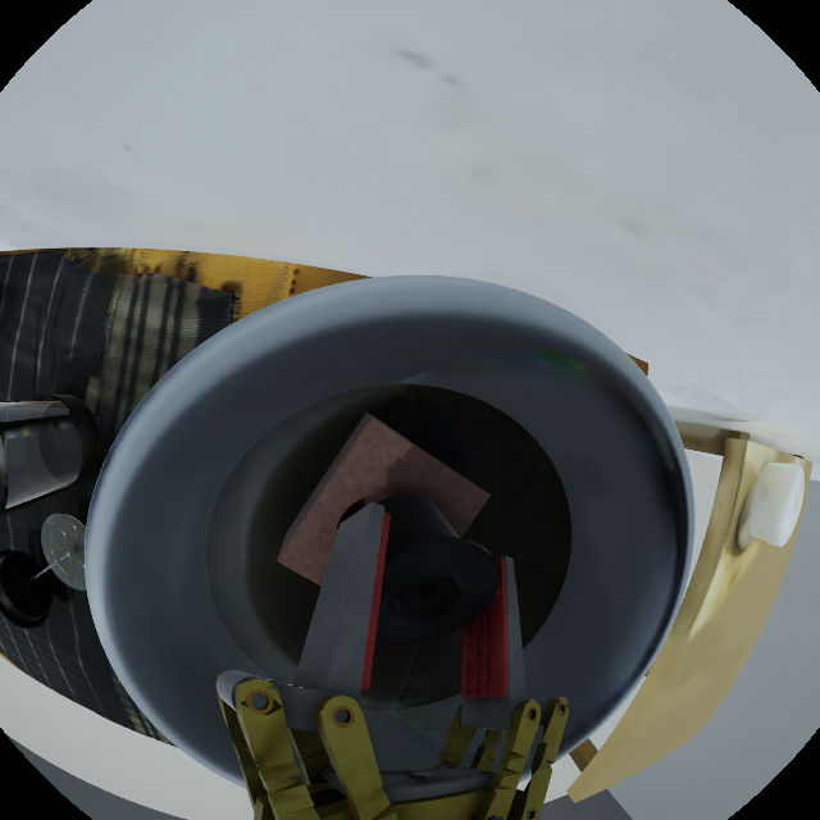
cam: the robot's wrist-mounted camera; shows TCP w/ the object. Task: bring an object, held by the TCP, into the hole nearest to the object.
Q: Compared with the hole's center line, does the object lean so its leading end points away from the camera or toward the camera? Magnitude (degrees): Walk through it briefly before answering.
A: If it were straight, the object would be seen about 24° from end-on
It's seen about 39° from end-on
Its rear end leans 39 - 24 = 15° away from the camera, so its leading end points toward the camera
=> Toward, 15 degrees
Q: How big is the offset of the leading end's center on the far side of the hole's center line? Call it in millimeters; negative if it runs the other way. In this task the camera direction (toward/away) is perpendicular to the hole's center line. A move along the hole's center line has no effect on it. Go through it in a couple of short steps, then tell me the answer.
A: Leading end at (401, 527), hole at (381, 537)
Gap along the axis ≈ 7.0 mm
Pushed straight in, it lands at (398, 522)
Its miss has a component of 7.7 px toward the camera
Scale that way ≈ 1.94 px/mm
Offset = 7.7 / 1.94 = 4.0 mm
=> -4.0
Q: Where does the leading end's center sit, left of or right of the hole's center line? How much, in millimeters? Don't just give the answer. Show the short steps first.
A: Leading end at (401, 527), hole at (381, 537)
Gap along the axis ≈ 7.0 mm
Pushed straight in, it lands at (398, 522)
Its miss has a component of 21.1 px right
Scale that way ≈ 2.13 px/mm
Offset = 21.1 / 2.13 = 9.9 mm
=> Right, 9.9 mm
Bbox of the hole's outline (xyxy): [335, 494, 425, 576]
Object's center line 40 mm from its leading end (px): (425, 590)
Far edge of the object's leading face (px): (412, 554)
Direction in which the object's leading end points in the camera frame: [-0.24, -0.30, 0.92]
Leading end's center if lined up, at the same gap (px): (383, 543)
